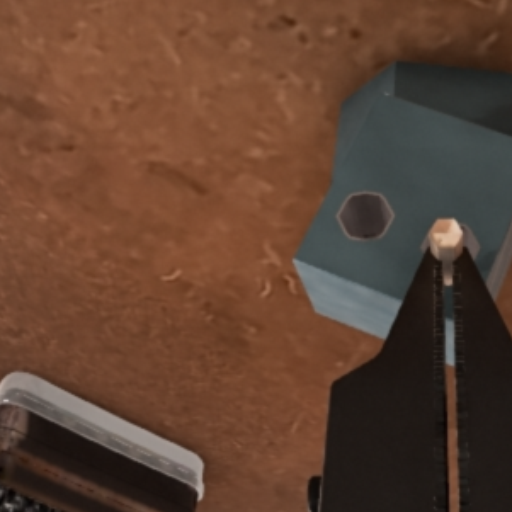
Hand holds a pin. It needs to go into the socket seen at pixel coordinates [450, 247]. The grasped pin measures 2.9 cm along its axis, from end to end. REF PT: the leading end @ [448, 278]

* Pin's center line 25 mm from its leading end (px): [446, 240]
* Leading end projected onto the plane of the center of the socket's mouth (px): [448, 288]
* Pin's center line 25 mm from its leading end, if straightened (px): [446, 212]
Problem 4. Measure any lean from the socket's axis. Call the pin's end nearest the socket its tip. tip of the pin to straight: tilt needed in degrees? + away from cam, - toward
-9°
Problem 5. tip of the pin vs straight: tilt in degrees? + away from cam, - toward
+9°
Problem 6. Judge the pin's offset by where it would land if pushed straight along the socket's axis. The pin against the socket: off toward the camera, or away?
toward the camera
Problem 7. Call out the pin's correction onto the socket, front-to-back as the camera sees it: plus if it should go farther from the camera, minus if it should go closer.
+7.7 mm
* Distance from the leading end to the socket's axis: 0.77 cm
